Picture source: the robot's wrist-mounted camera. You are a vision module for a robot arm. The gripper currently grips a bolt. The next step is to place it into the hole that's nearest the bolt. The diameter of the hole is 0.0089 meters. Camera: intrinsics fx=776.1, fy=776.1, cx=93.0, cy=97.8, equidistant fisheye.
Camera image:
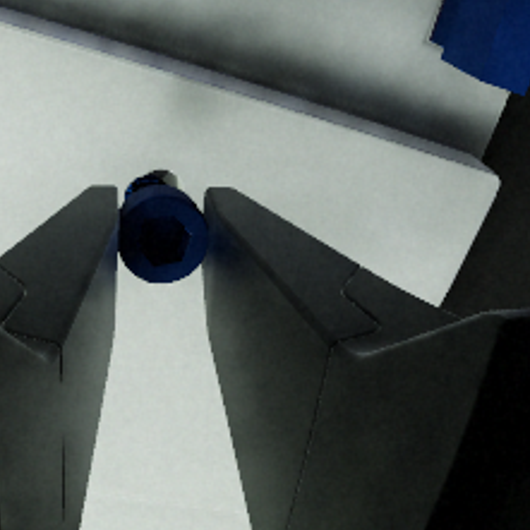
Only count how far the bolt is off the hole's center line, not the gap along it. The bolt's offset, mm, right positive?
-3 mm
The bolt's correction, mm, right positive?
3 mm
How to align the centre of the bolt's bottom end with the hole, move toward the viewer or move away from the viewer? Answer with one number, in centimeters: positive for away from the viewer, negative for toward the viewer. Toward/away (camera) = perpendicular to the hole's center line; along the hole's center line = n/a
0.7
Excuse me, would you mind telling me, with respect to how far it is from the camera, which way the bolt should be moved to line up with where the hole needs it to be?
Farther from the camera
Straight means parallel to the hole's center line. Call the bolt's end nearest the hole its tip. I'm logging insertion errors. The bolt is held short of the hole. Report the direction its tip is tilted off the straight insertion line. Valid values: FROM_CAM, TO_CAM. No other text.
FROM_CAM
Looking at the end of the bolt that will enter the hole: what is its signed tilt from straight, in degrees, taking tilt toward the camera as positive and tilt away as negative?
-13°
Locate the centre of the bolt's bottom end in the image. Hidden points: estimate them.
(147,197)
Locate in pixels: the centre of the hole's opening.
(159,191)
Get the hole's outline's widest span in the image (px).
46
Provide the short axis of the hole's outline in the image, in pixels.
41
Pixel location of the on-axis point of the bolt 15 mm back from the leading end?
(155,218)
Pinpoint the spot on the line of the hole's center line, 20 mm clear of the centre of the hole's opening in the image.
(177,239)
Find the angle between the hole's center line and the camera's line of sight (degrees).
26
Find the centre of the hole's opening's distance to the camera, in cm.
15.1 cm
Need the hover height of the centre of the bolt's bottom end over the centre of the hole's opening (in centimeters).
1.6
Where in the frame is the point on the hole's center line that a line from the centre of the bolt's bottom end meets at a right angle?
(173,228)
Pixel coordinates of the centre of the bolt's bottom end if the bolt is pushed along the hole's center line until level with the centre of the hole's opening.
(135,163)
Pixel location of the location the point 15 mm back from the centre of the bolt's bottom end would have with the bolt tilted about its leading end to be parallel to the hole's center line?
(160,238)
